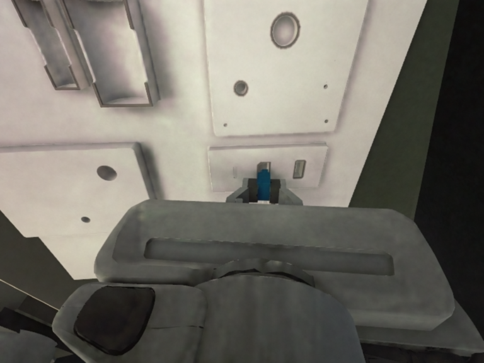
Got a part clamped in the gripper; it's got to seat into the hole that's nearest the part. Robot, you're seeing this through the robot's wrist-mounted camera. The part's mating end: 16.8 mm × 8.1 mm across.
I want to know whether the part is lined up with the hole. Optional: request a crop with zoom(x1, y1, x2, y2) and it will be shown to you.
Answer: zoom(220, 130, 320, 230)
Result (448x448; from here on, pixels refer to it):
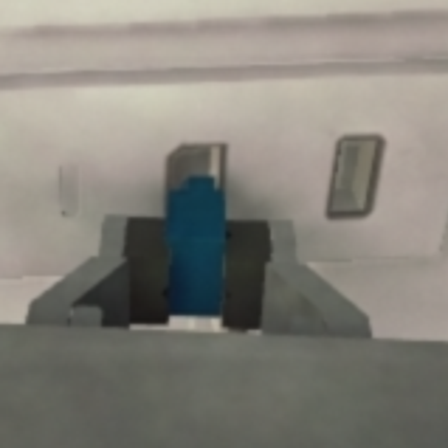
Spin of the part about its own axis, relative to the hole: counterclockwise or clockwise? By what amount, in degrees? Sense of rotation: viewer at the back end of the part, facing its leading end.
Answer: Counterclockwise, 3°
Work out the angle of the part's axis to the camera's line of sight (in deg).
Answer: 35°
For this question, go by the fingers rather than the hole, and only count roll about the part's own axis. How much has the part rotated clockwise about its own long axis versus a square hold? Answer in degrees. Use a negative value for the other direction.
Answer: -2
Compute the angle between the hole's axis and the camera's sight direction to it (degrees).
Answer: 35°
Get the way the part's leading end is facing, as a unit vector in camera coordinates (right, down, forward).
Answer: [0.10, -0.59, 0.80]
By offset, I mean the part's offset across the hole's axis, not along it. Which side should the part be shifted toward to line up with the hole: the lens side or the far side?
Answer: the lens side
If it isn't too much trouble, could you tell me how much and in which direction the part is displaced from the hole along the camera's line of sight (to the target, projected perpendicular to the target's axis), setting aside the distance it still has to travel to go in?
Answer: 3.4 mm away from the camera
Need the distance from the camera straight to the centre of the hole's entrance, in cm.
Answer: 22.2 cm
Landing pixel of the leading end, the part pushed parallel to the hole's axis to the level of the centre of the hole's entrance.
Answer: x=195, y=198
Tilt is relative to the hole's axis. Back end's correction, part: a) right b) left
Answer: a
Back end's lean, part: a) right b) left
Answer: b
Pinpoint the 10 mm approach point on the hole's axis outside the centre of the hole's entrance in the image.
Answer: x=201, y=210
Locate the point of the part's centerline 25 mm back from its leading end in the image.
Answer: x=195, y=275
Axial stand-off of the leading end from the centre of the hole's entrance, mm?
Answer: 3.5 mm
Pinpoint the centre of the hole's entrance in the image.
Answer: x=194, y=185
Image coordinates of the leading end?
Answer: x=197, y=206
